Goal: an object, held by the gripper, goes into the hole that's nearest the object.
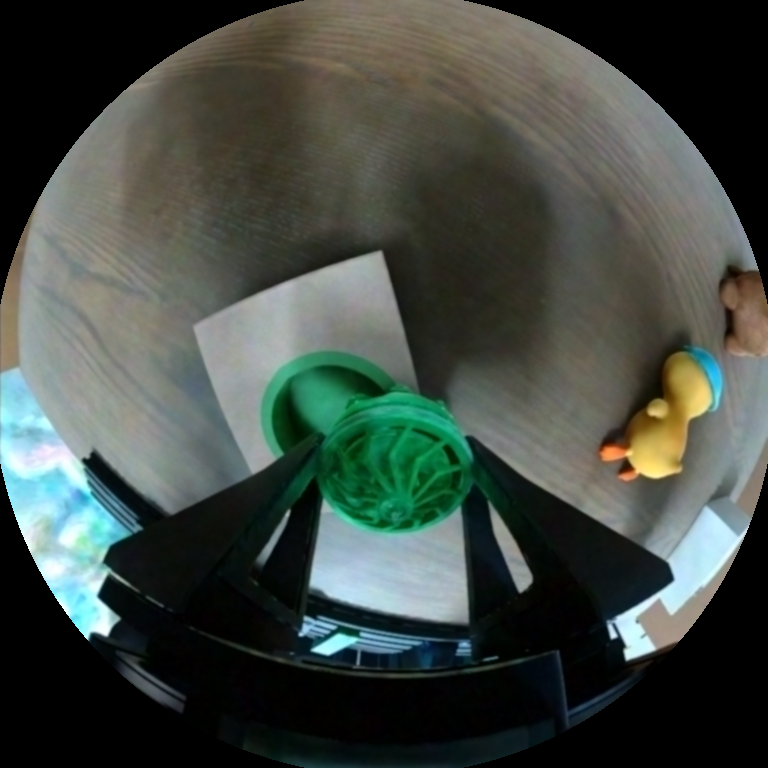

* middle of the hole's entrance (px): (332, 429)
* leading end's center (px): (394, 444)
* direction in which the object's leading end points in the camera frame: [0.03, -0.33, 0.94]
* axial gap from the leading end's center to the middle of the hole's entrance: 1.9 mm
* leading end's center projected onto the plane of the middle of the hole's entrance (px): (394, 442)
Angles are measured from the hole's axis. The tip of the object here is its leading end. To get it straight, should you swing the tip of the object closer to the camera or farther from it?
farther
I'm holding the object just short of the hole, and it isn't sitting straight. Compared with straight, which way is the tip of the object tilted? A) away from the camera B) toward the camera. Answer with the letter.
B
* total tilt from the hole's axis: 3°
